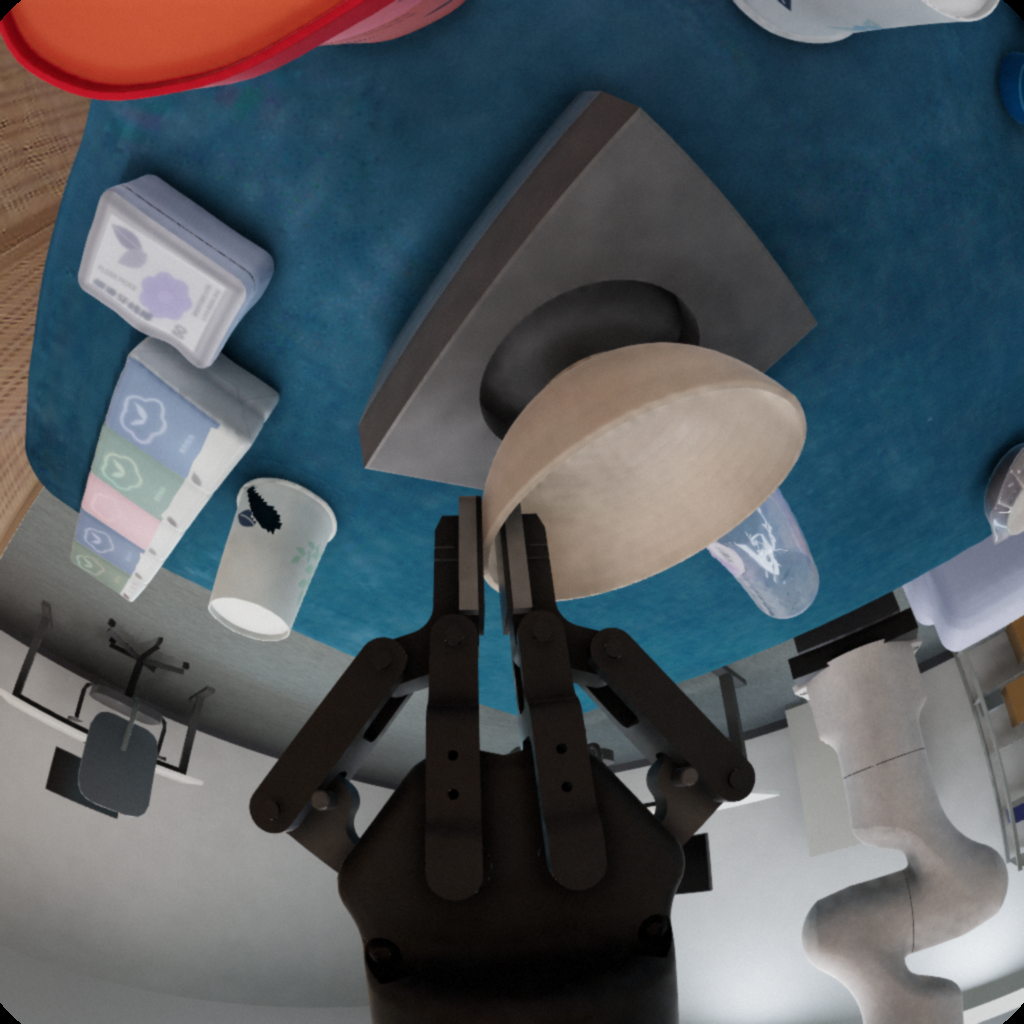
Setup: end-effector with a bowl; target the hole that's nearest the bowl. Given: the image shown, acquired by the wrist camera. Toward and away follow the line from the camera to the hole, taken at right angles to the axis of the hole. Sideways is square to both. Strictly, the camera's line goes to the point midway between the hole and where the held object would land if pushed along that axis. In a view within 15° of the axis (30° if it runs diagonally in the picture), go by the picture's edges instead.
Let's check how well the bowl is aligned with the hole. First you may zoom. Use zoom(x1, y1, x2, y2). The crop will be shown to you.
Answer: zoom(350, 160, 810, 620)
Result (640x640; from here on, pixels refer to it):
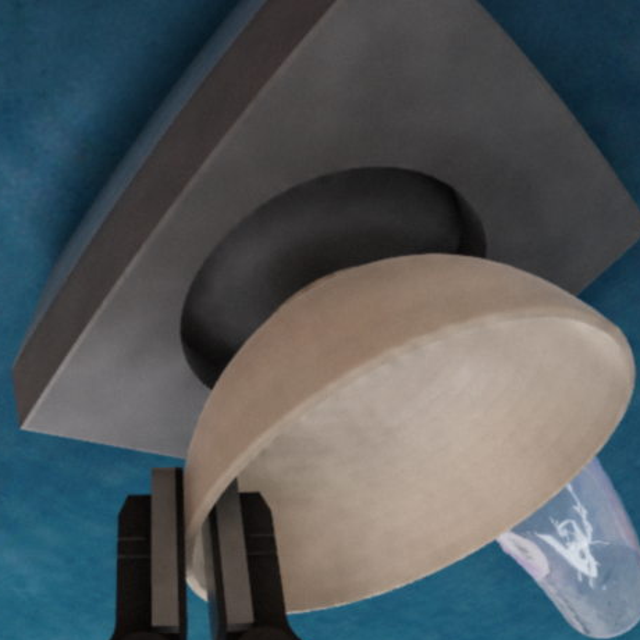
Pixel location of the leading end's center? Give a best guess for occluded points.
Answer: [346, 340]
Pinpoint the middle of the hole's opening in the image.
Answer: [343, 302]
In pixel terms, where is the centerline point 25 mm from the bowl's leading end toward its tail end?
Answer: [385, 407]
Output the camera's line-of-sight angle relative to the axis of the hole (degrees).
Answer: 50
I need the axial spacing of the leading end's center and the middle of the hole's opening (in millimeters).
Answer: 1
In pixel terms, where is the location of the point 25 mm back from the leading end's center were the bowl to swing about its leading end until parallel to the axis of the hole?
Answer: [383, 408]
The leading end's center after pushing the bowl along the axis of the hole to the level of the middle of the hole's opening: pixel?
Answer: [344, 337]
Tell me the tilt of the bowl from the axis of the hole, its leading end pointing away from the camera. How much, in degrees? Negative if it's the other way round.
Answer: 0
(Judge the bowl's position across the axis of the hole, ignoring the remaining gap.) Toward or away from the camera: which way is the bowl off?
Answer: Away from the camera
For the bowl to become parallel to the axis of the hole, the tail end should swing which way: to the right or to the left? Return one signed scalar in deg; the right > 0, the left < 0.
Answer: -1
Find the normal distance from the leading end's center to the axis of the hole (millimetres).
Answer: 14
